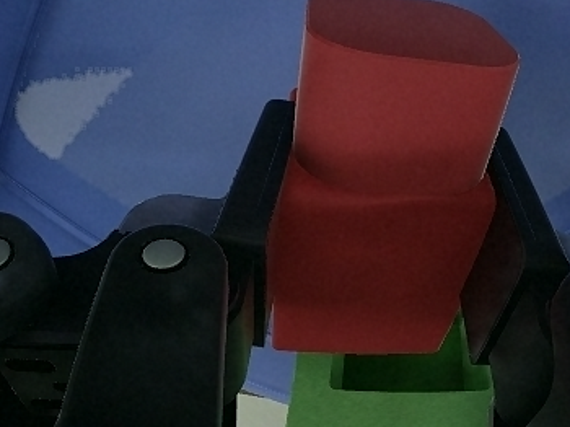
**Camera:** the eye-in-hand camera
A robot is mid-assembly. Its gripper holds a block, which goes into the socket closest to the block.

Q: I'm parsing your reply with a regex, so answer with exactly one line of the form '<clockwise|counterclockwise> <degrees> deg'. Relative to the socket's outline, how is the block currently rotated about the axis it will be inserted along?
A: counterclockwise 8 deg
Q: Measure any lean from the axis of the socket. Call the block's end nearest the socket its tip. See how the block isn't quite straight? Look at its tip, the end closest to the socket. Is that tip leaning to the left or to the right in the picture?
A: Left
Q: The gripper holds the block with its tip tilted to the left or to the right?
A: The tip is tilted to the left.
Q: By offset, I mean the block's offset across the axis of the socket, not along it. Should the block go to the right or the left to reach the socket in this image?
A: The right
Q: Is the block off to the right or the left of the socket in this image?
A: The left
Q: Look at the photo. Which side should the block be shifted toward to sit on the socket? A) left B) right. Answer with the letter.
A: B
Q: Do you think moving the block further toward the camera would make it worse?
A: No
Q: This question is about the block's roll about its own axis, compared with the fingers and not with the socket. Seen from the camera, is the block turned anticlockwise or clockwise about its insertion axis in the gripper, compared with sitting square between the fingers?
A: Anticlockwise
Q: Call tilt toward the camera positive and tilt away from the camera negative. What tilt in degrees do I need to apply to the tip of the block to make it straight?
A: -8°
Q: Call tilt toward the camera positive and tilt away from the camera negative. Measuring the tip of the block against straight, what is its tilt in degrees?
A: +8°
